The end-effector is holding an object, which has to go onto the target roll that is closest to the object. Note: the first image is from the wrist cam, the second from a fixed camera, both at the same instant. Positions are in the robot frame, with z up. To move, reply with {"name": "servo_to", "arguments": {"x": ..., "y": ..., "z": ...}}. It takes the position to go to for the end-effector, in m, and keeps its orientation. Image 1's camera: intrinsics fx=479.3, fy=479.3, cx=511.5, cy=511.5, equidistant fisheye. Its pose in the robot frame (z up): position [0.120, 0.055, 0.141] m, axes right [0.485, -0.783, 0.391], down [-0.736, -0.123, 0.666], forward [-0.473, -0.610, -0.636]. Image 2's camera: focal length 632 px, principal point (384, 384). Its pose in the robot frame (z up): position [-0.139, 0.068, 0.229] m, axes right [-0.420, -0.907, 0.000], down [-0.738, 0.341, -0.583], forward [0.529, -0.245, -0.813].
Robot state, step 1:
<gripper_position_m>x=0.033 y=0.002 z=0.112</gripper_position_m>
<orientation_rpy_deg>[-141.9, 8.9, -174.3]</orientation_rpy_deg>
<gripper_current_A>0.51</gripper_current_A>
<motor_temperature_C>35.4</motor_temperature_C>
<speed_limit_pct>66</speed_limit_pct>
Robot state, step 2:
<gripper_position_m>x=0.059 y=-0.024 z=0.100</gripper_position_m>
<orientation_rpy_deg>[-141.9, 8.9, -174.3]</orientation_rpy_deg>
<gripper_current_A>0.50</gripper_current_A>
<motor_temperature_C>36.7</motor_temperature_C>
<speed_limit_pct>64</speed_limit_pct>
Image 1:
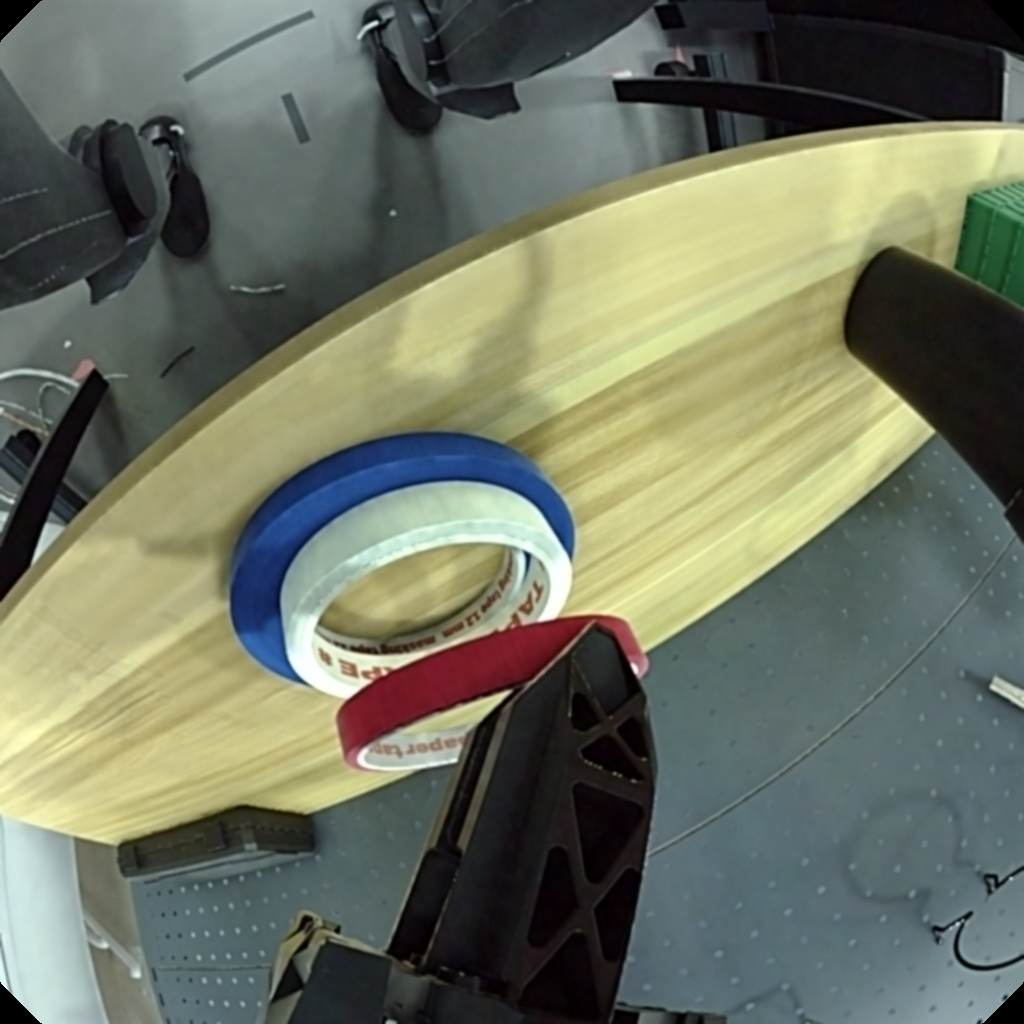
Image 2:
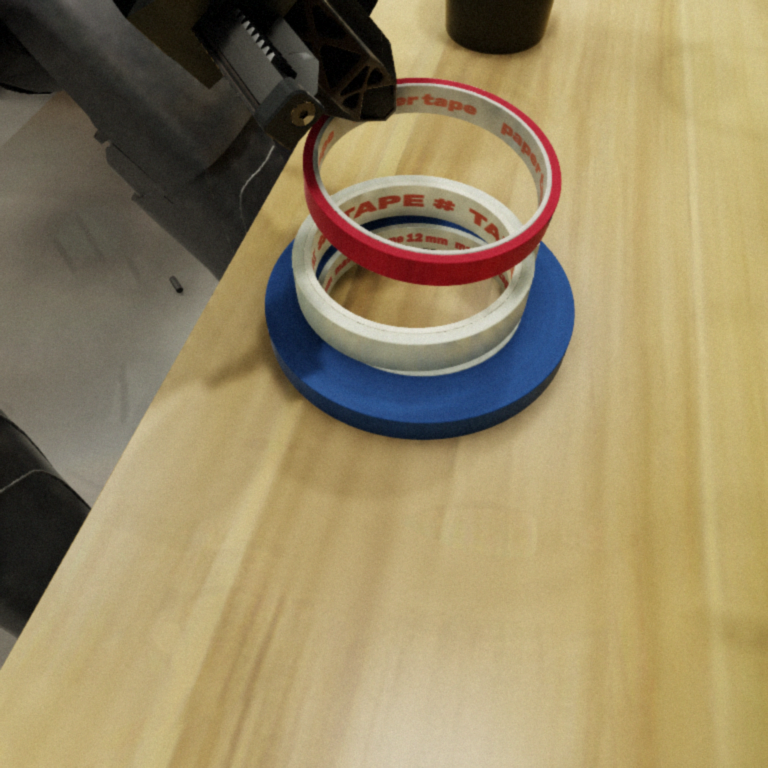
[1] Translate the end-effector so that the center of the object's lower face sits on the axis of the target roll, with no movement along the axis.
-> {"name": "servo_to", "arguments": {"x": 0.055, "y": -0.019, "z": 0.100}}

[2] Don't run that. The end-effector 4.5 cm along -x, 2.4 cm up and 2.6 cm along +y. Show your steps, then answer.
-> Now at x=0.059 y=-0.024 z=0.100
Move by x=-0.045 y=0.026 z=0.024
x: 0.059 - 0.045 = 0.014
y: -0.024 + 0.026 = 0.002
z: 0.100 + 0.024 = 0.124
Answer: {"name": "servo_to", "arguments": {"x": 0.014, "y": 0.002, "z": 0.124}}
